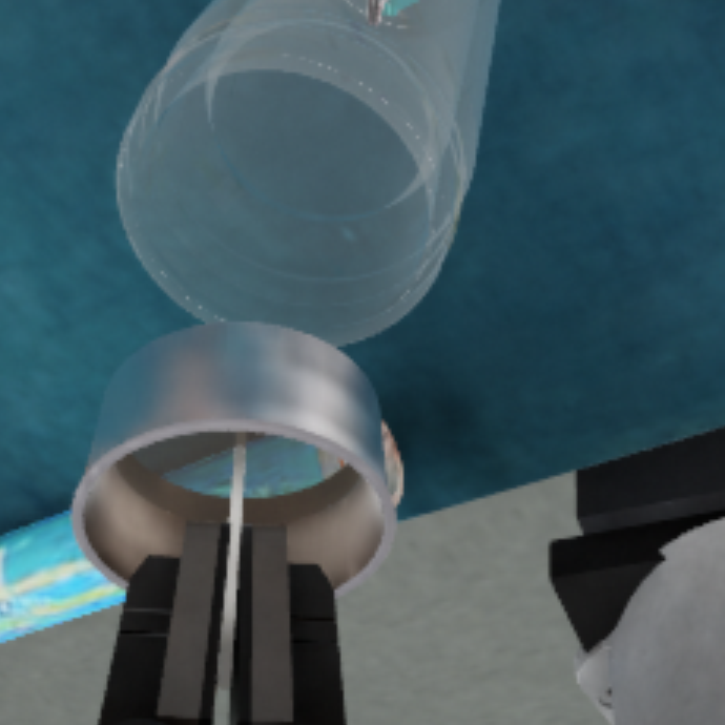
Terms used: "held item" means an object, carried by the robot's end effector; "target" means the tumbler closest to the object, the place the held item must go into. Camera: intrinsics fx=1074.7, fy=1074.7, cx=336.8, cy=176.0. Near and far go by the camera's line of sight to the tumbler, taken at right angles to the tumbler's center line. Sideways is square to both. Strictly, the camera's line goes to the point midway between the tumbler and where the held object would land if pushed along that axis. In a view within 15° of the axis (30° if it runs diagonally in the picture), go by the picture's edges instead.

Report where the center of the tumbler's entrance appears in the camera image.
(278, 212)
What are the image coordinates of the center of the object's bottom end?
(242, 420)
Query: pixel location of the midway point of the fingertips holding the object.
(230, 603)
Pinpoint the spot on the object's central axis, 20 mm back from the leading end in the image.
(235, 519)
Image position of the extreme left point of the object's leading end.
(105, 390)
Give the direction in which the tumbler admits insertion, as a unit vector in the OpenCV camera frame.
[0.18, -0.46, 0.87]
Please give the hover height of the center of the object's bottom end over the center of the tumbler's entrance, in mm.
23.8
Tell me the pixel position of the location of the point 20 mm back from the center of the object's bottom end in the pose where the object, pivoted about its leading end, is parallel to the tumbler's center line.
(209, 504)
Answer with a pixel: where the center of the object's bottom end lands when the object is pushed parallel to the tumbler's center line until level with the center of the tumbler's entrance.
(274, 338)
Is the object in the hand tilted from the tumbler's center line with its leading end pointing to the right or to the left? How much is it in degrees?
14° left
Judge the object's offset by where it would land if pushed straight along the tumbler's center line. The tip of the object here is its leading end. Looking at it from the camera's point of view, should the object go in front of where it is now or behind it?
front
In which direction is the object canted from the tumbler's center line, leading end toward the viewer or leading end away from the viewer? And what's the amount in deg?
5° toward
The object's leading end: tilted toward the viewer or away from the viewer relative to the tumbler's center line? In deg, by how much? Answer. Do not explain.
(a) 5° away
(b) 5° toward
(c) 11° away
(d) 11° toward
b
